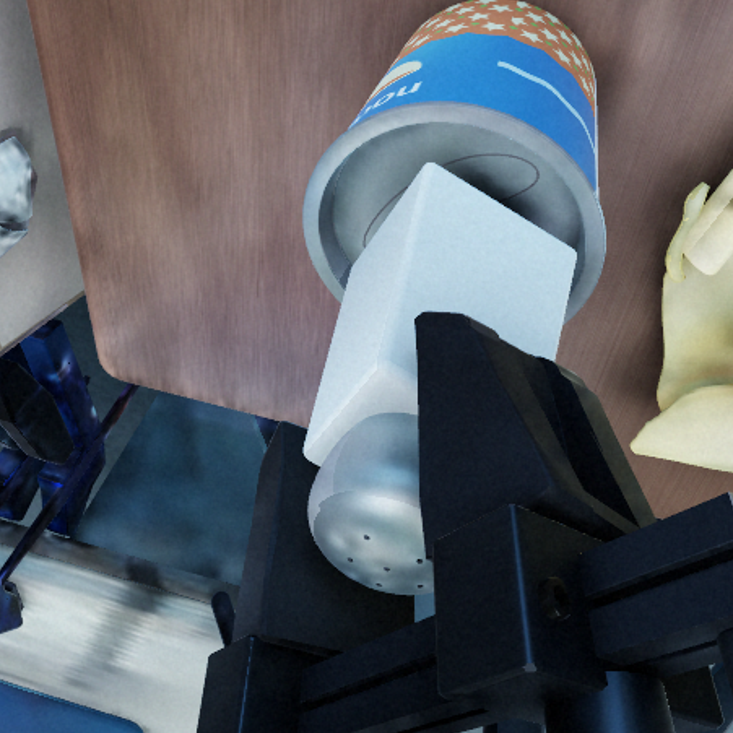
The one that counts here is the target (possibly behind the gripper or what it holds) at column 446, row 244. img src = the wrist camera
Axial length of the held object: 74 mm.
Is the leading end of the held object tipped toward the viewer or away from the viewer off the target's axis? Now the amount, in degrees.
away, 1 deg
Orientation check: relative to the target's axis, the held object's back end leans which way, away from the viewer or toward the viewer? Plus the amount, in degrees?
toward, 1 deg
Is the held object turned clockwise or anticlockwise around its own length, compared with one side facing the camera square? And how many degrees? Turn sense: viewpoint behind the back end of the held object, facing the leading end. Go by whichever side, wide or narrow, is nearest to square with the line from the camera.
clockwise, 22 deg
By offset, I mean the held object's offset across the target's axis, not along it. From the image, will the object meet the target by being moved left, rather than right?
Yes
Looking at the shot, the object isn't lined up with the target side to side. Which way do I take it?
Left
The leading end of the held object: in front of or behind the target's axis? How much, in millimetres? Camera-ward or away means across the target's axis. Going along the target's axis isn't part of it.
behind, 0.5 mm
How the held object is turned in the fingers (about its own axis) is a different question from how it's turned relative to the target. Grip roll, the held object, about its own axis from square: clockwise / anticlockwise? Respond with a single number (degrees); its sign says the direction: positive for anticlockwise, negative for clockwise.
10
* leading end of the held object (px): x=459, y=259
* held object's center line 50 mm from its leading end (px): x=416, y=435
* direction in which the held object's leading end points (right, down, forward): [0.25, -0.56, 0.79]
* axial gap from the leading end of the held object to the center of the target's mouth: 3.4 mm
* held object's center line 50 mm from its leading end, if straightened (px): x=416, y=438
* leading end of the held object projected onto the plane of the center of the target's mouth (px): x=461, y=250
